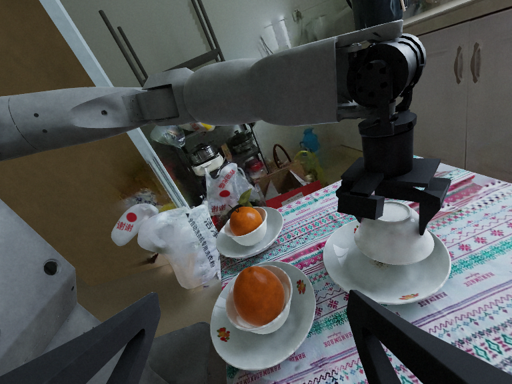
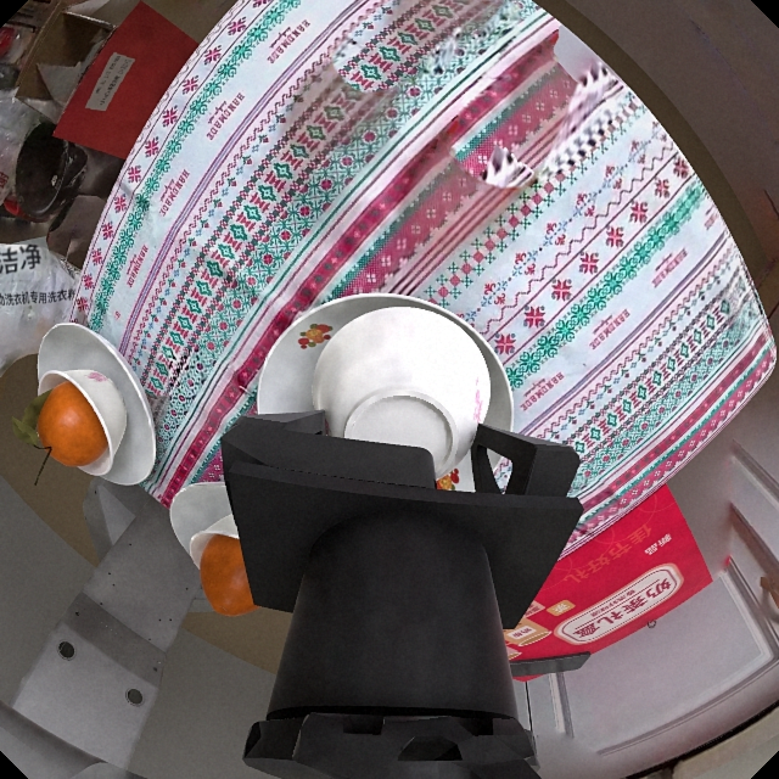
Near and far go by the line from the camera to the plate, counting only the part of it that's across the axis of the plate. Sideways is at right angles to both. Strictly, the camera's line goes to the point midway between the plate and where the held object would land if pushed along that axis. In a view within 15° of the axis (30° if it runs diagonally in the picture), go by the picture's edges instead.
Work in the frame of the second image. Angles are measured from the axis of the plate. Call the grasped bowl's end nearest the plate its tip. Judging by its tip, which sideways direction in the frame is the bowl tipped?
Left
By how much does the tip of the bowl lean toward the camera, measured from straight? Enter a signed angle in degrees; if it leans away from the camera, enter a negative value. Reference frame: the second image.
-4°
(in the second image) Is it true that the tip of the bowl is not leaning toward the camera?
Yes
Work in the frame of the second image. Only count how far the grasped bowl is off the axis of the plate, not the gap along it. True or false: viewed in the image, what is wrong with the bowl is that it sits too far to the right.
True
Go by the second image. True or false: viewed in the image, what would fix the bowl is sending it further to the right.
False
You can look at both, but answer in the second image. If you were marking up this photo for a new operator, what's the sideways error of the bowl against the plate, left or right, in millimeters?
Right, 9.4 mm
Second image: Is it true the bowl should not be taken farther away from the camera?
No
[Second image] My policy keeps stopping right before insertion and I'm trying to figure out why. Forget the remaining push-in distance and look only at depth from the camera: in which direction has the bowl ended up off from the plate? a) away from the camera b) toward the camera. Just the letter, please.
b
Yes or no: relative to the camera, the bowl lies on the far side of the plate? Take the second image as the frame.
No
